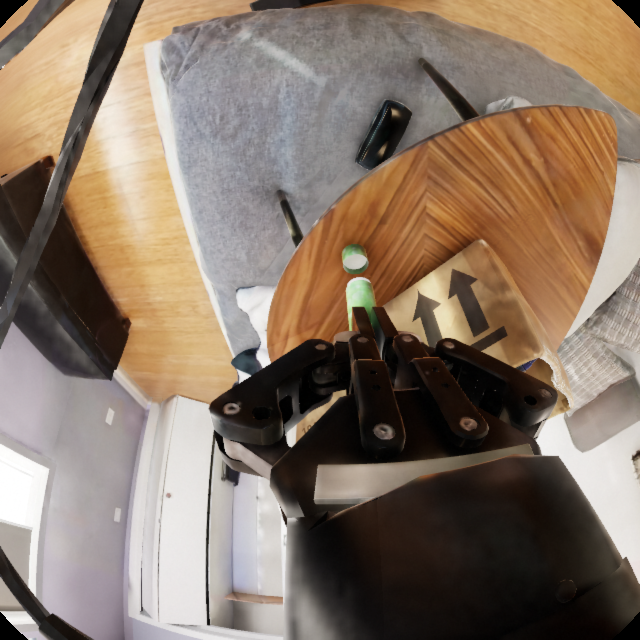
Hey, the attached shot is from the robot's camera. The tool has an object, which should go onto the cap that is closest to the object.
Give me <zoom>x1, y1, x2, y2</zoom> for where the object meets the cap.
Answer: <zoom>310, 230, 410, 330</zoom>
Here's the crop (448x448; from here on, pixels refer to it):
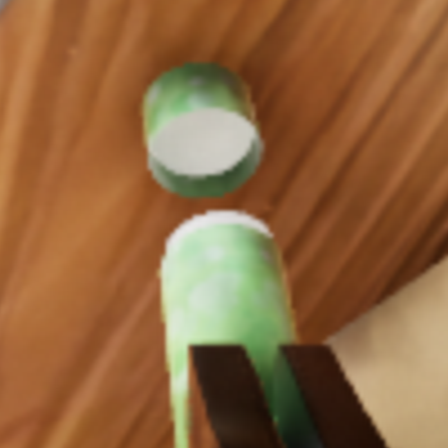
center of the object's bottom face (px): (218, 247)
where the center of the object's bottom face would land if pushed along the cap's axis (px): (200, 146)
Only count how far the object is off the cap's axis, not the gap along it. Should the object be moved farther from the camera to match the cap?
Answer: No
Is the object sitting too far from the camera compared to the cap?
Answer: Yes
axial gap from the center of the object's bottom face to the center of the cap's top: 24 mm
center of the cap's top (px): (202, 136)
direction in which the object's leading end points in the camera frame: [-0.02, -0.77, 0.64]
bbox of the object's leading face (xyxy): [165, 206, 272, 285]
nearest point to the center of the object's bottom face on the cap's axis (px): (220, 237)
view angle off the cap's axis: 39 degrees
